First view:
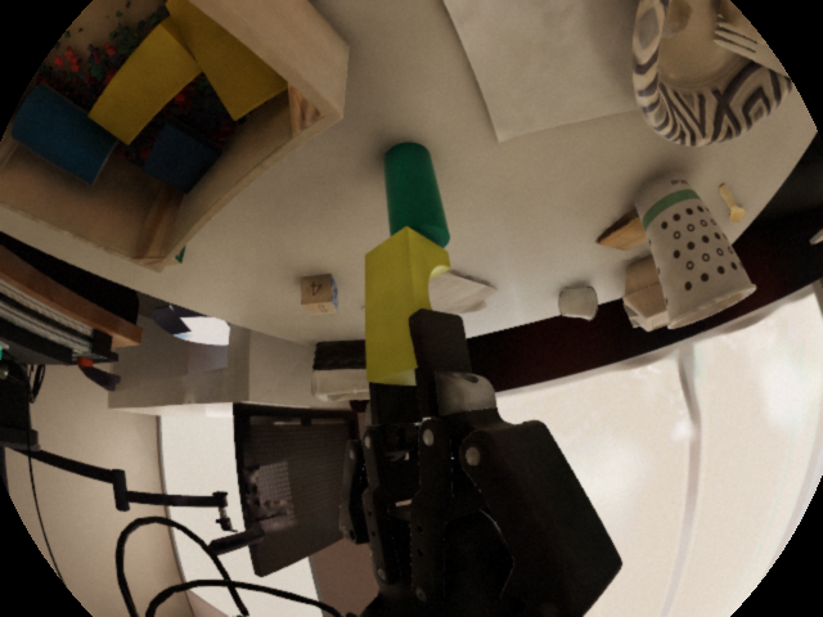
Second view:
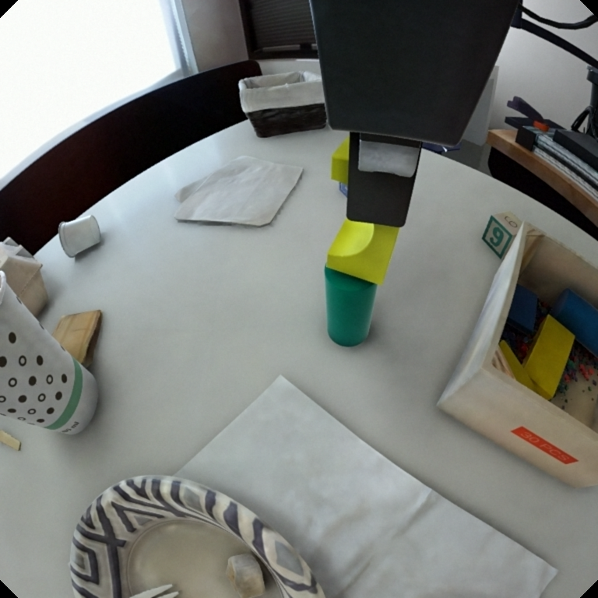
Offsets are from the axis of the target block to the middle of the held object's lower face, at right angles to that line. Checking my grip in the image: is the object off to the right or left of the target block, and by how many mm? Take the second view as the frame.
Right, 4.8 mm
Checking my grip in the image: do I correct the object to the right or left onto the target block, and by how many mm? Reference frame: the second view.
Left, 4.8 mm
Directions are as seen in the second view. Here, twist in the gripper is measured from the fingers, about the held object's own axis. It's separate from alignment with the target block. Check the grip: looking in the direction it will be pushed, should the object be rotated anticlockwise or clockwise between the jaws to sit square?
It should be rotated anticlockwise between the jaws.
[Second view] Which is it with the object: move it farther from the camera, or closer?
Move it closer to the camera, 6.0 mm.
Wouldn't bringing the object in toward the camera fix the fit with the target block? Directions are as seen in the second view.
Yes
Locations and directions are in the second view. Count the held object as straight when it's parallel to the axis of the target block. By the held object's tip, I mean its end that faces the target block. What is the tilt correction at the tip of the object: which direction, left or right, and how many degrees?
Right, 4.3°
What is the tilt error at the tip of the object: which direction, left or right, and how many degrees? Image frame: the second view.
Left, 4.3°
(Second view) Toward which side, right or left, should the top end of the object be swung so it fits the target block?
left
